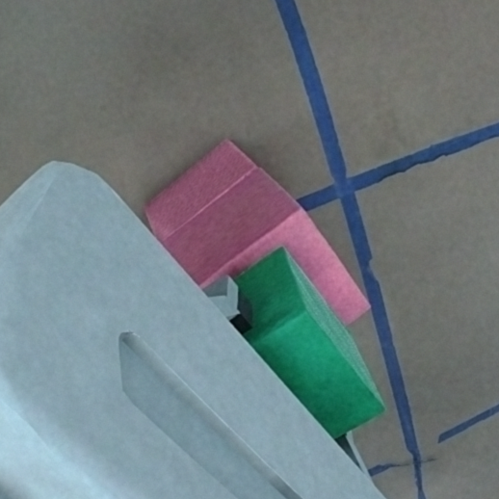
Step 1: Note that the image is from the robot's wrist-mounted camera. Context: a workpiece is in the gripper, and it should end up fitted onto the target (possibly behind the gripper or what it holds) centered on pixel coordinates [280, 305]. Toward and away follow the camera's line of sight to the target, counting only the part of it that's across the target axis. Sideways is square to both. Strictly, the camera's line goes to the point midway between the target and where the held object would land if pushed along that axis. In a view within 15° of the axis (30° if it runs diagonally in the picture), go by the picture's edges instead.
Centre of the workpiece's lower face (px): x=262, y=329
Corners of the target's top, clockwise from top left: x=176, y=303, x=303, y=206, x=373, y=308, x=260, y=391
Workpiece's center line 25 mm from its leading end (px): x=268, y=363
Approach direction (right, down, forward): [-0.28, -0.54, 0.79]
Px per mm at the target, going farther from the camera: 2.1
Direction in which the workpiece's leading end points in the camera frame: [-0.09, -0.53, 0.84]
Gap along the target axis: 12.0 mm
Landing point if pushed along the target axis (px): x=254, y=314
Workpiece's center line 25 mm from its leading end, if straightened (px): x=282, y=365

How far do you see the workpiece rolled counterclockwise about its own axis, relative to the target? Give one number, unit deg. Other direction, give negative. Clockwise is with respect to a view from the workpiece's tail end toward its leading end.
1

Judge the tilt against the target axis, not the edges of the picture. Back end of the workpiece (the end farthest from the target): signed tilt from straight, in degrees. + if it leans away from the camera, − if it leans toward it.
-7°

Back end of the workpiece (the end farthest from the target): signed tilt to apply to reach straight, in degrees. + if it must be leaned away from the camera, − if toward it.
7°

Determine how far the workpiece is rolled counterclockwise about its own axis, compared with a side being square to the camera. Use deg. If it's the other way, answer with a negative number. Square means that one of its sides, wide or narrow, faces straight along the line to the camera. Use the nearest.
28

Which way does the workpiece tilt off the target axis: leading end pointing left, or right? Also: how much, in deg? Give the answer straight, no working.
Right, 9°
